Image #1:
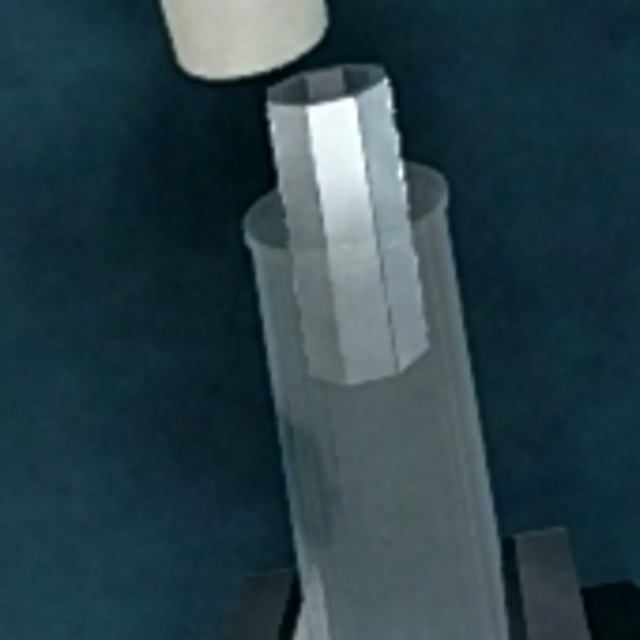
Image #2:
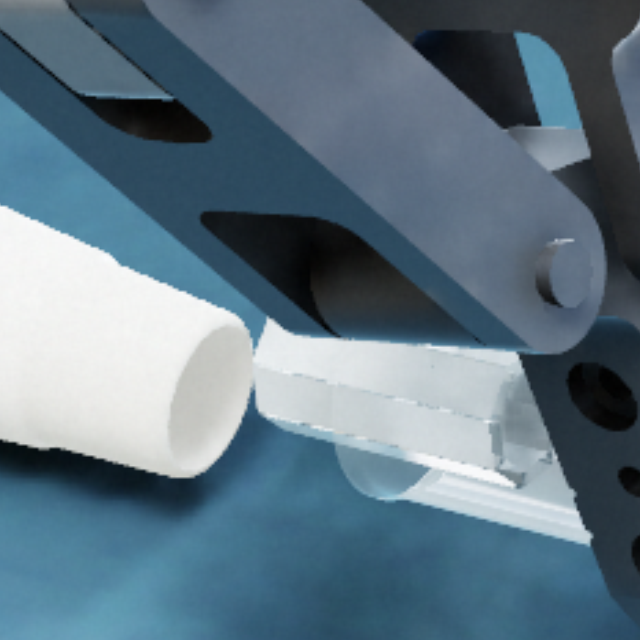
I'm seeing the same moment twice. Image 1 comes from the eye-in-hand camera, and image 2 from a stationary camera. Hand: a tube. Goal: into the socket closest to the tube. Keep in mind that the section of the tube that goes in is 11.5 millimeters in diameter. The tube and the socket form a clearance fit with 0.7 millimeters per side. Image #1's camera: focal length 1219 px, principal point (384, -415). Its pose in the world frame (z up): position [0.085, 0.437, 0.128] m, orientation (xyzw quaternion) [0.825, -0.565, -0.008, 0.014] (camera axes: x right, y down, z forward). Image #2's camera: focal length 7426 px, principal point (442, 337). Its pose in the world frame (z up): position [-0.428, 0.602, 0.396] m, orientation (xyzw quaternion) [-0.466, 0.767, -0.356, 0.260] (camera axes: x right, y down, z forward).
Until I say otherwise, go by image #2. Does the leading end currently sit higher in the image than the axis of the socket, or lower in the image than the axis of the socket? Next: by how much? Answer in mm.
higher, 5.4 mm
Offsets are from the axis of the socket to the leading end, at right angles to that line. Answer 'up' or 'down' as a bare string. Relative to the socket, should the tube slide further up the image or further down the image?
down
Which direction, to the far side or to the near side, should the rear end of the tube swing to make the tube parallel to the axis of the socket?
far side
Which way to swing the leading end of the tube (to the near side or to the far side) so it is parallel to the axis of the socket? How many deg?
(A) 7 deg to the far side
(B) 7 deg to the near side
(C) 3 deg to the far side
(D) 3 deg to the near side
B
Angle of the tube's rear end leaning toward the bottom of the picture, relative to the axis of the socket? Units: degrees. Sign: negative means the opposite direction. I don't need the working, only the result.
-4
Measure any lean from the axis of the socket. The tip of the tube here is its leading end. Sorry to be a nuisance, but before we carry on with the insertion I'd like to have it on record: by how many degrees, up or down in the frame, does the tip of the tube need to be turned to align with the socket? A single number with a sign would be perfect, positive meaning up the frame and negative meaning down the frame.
+4°
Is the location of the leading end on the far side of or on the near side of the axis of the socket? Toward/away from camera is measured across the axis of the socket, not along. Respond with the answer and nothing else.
far side
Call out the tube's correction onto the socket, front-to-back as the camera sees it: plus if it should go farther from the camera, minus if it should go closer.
-3.5 mm
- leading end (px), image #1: (326, 84)
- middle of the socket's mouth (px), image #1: (254, 45)
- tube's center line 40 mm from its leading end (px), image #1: (394, 522)
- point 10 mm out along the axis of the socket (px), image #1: (275, 143)
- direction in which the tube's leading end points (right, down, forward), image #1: [-0.16, -0.98, 0.10]
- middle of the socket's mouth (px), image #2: (210, 397)
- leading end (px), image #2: (295, 359)
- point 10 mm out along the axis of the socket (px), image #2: (309, 431)
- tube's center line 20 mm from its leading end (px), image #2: (488, 405)
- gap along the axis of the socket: 4.6 mm
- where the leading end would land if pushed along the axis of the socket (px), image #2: (249, 343)
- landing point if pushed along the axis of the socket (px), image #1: (316, 38)
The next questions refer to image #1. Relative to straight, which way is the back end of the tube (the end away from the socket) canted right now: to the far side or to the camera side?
Camera side
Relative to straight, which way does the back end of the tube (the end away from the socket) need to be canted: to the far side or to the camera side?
Far side
